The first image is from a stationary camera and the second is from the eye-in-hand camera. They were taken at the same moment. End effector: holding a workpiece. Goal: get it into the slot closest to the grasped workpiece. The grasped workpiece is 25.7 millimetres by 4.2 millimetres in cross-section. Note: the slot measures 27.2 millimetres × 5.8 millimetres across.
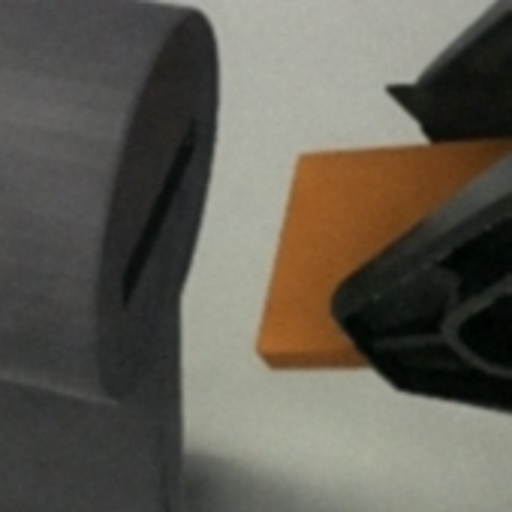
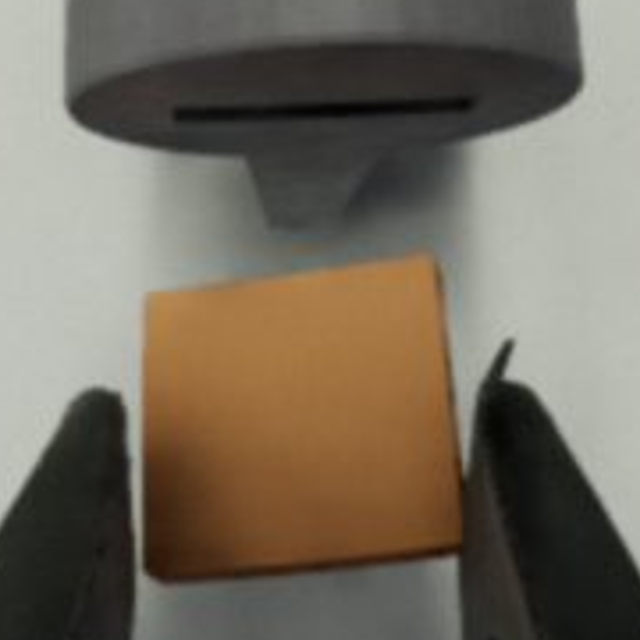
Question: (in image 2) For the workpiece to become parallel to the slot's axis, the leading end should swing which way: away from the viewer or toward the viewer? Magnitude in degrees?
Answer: 20.2° toward

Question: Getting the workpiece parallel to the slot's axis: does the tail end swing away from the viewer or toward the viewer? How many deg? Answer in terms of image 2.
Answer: 20.2° away

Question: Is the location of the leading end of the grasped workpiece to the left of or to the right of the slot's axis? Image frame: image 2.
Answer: left

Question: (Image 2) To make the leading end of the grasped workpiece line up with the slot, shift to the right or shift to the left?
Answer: right

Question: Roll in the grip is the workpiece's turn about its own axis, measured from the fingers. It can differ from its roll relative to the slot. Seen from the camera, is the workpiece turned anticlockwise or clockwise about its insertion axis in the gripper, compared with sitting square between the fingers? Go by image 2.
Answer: Anticlockwise

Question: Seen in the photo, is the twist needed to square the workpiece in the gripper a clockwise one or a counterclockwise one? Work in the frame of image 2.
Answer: It's a clockwise twist.

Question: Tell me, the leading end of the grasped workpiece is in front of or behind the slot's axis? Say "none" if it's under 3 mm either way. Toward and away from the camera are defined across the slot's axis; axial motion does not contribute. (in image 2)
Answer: none

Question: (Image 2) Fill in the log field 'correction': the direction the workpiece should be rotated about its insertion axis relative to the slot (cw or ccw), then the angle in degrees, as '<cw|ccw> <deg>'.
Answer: cw 14.3

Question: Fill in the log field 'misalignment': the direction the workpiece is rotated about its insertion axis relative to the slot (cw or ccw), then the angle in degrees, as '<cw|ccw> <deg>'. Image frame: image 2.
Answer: ccw 14.3
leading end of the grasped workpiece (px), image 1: [283, 260]
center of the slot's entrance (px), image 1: [160, 209]
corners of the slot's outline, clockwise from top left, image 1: [196, 110], [197, 144], [123, 312], [121, 278]
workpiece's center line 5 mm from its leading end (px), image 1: [325, 258]
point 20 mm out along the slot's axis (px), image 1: [334, 243]
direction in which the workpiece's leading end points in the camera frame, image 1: [-0.78, 0.02, 0.63]
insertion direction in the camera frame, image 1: [-0.89, -0.22, 0.39]
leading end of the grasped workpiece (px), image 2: [290, 282]
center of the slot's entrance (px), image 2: [325, 110]
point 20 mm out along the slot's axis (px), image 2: [335, 334]
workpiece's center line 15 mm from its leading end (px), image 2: [299, 444]
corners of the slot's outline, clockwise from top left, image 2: [169, 108], [481, 96], [471, 111], [173, 122]
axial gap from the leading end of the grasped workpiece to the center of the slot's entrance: 15 mm
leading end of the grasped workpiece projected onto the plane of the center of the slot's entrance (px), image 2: [284, 112]
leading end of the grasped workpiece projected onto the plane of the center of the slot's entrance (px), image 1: [150, 233]
